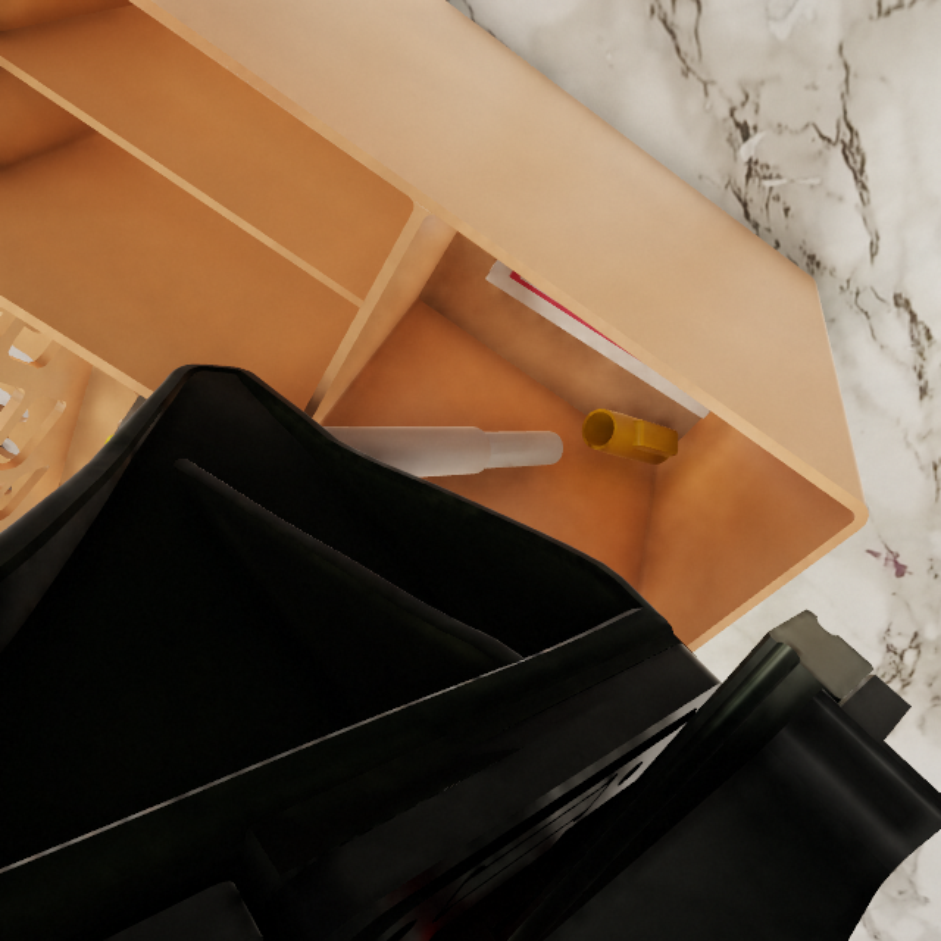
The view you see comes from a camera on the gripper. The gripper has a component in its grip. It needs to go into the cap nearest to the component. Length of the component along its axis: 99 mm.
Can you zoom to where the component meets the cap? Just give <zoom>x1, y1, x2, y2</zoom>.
<zoom>450, 370, 690, 610</zoom>
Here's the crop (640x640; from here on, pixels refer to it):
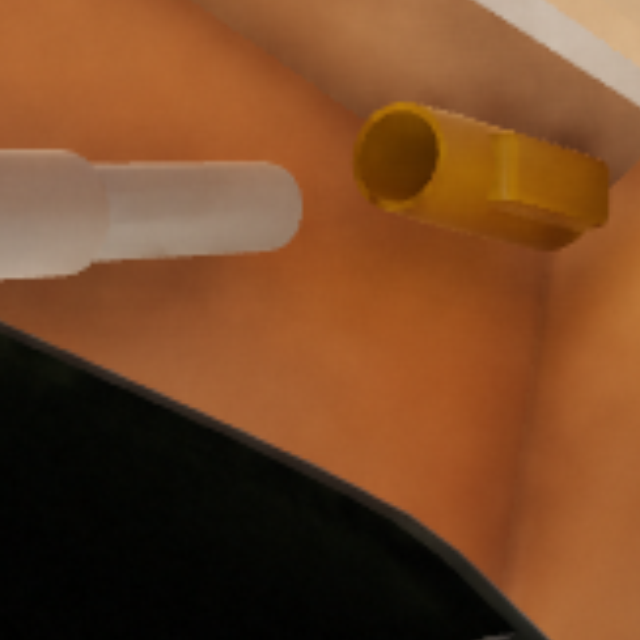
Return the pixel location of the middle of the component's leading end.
(266, 206)
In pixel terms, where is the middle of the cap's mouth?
(398, 156)
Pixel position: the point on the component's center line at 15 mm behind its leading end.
(154, 210)
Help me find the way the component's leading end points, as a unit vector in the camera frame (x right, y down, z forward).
[0.68, -0.04, 0.74]
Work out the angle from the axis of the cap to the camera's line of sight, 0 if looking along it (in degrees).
33.4
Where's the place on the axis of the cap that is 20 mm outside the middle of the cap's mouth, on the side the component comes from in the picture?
(267, 119)
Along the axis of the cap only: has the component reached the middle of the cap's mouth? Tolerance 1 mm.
no
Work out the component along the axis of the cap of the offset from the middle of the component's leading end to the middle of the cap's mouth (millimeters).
12
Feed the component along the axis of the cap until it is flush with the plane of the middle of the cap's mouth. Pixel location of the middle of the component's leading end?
(346, 225)
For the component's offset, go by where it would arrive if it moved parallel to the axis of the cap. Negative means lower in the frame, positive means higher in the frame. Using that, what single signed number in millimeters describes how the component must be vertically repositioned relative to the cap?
+7 mm
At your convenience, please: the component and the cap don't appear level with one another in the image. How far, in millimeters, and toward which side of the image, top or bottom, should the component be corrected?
Toward the top, 7 mm
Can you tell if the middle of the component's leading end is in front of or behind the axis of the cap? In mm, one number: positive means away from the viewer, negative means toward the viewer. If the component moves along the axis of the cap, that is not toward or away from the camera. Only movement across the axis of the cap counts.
3
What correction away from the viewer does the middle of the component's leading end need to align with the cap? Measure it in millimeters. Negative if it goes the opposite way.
-3
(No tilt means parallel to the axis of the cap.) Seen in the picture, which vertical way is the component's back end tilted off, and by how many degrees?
Down, 8.7°
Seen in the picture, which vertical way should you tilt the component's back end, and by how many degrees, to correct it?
Up, 8.7°
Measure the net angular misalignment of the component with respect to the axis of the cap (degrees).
8.7
